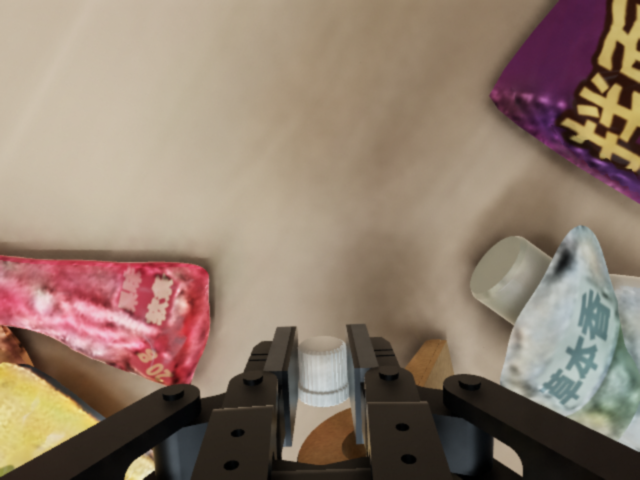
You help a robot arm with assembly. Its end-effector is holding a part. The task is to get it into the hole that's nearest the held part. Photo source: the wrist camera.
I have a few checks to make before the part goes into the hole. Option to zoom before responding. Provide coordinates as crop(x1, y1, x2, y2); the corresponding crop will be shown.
crop(190, 240, 430, 480)
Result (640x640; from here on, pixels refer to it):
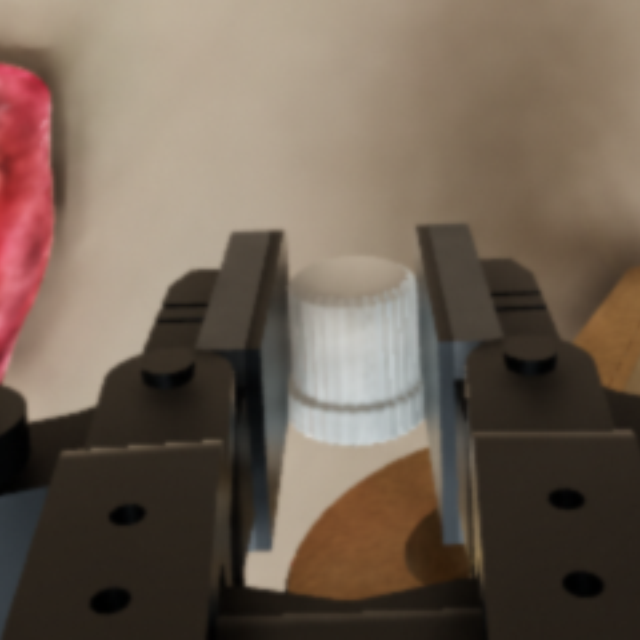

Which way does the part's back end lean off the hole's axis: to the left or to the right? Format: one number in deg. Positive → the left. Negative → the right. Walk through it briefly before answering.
Leading end at (357,412)
10 mm back along its center line: (355,337)
If it were straight, that would be at (338,339)
The difference has a component of 16.9 px to the right
At about 8.02 px/mm, that's 16.9 / 8.02 = 2.1 mm
Its back end leans asin(2.1 / 10) = 12° that way, so its leading end points to the left
Final answer: -12

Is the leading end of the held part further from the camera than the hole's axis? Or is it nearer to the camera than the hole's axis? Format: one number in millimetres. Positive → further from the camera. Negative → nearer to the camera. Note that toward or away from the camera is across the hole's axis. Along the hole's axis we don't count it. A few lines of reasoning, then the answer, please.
Leading end at (357,412), hole at (485,537)
Gap along the axis ≈ 23.1 mm
Pushed straight in, it lands at (401,576)
Its miss has a component of 13.9 px nearer to the camera
Scale that way ≈ 4.63 px/mm
Offset = 13.9 / 4.63 = 3.0 mm
Final answer: -3.0
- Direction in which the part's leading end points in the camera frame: [0.04, 0.99, 0.14]
